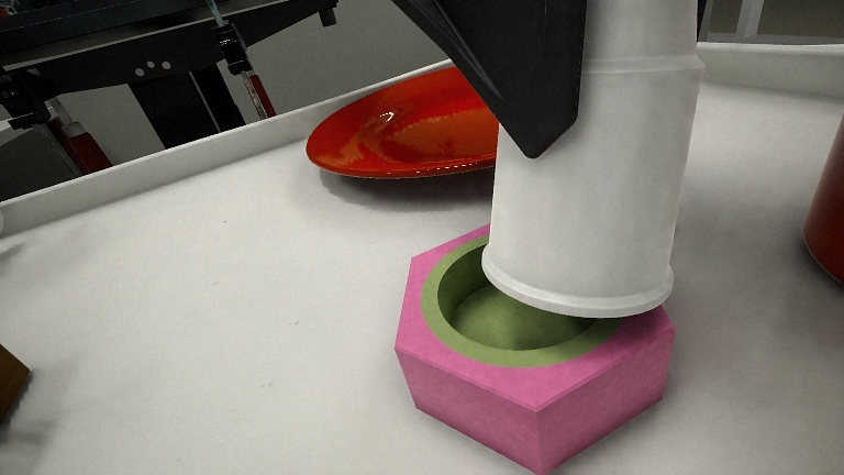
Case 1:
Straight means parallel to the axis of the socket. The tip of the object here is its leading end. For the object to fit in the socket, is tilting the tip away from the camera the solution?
Yes
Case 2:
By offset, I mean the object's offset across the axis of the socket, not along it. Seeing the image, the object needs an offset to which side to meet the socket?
The left
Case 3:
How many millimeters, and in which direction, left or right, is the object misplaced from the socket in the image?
14.1 mm, right
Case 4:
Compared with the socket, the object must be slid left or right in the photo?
Left
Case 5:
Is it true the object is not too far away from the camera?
Yes
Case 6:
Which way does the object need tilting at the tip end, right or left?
Right
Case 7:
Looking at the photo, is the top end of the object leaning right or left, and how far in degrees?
Right, 7°
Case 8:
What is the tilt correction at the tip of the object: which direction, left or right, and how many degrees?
Right, 7°
